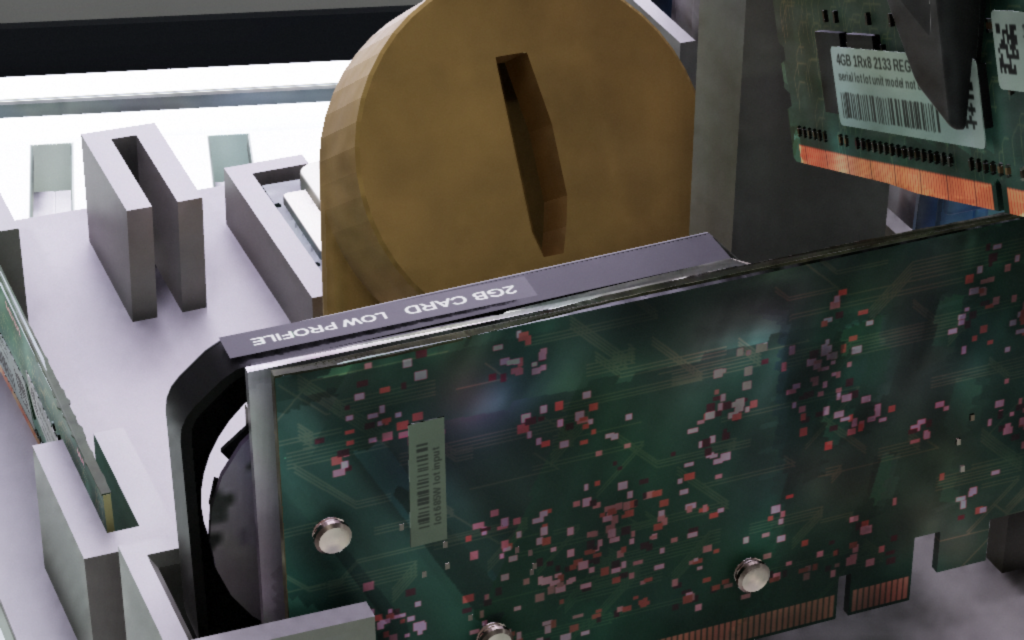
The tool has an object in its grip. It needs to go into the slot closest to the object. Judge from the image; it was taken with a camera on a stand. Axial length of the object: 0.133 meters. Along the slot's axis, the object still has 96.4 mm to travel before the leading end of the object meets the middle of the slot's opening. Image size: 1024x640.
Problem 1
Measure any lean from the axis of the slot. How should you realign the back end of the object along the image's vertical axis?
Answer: Tilt it up

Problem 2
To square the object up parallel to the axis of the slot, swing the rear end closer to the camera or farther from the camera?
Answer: farther

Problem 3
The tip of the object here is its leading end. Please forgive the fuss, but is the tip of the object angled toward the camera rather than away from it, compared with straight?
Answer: No

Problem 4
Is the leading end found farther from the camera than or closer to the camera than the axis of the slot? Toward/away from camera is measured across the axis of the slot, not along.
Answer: farther

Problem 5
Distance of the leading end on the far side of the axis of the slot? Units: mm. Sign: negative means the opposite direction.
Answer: +2.8

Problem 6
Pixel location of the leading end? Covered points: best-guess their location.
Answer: (783, 53)

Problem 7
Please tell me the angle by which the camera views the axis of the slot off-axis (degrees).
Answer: 21°

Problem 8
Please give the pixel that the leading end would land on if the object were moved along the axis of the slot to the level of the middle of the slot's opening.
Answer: (548, 140)
